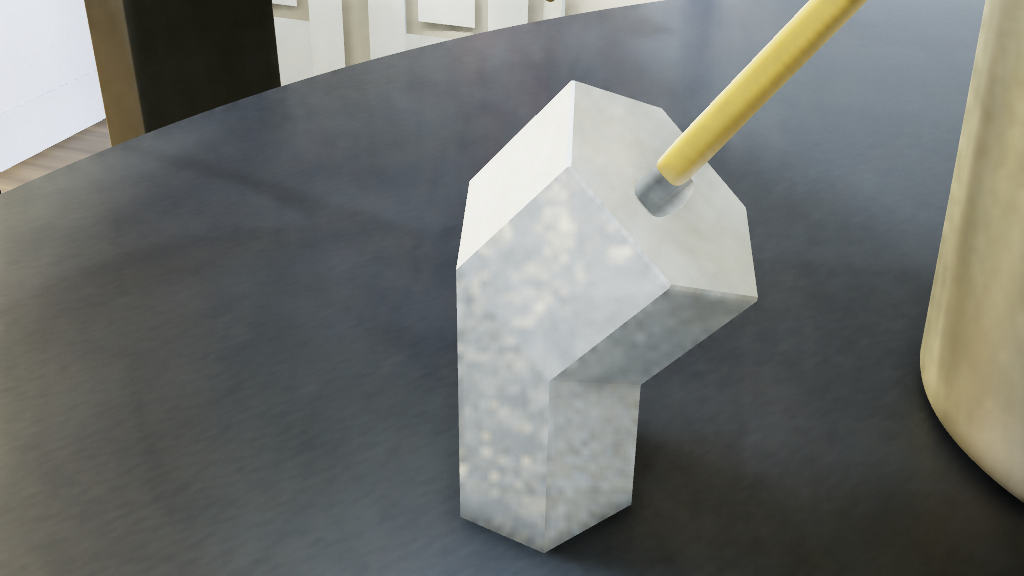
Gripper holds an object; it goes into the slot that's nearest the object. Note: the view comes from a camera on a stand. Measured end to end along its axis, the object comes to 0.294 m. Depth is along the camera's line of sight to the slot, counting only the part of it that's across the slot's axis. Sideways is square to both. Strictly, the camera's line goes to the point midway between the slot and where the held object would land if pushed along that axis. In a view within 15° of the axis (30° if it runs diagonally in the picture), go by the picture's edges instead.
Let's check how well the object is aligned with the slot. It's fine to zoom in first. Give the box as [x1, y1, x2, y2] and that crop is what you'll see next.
[540, 0, 900, 360]
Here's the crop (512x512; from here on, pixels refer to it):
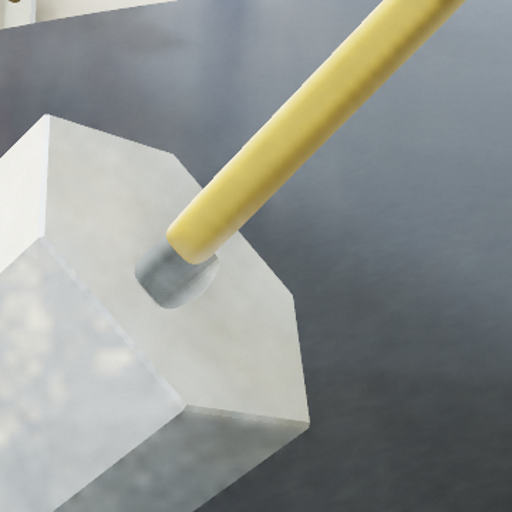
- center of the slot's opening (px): (179, 268)
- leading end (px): (193, 238)
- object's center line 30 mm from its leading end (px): (375, 63)
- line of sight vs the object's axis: 64°
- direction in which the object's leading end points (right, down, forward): [-0.58, 0.57, 0.58]
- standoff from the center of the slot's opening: 4 mm
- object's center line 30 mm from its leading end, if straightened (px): (386, 72)
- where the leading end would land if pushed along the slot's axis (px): (168, 259)
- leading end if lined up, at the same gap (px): (204, 247)
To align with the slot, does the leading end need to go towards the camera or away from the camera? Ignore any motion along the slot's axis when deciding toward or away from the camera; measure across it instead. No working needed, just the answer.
away
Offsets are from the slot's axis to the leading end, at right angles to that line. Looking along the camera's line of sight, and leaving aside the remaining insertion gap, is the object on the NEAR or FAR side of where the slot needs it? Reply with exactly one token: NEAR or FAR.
NEAR
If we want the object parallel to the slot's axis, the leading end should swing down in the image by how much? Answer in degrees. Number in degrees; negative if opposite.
-3
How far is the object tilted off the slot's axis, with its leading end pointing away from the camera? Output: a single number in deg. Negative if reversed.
1
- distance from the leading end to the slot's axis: 2 mm
